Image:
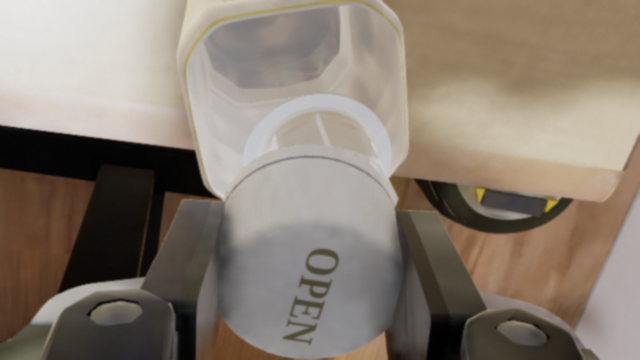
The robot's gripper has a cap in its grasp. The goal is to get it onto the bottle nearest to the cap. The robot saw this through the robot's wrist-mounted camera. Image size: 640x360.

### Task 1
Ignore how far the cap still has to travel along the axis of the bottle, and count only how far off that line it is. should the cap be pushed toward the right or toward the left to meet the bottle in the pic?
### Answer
toward the right

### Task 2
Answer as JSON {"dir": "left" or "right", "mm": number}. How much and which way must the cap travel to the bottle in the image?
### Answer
{"dir": "right", "mm": 4.9}

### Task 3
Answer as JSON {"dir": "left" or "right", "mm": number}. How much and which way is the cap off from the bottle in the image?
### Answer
{"dir": "left", "mm": 4.9}

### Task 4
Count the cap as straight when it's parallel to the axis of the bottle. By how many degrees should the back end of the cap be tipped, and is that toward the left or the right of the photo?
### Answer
8°, toward the right.

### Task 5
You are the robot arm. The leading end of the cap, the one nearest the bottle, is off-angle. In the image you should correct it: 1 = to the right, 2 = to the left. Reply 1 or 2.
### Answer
2

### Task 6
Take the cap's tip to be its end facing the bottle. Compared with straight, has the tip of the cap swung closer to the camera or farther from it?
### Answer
closer

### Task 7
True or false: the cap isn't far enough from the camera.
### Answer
True
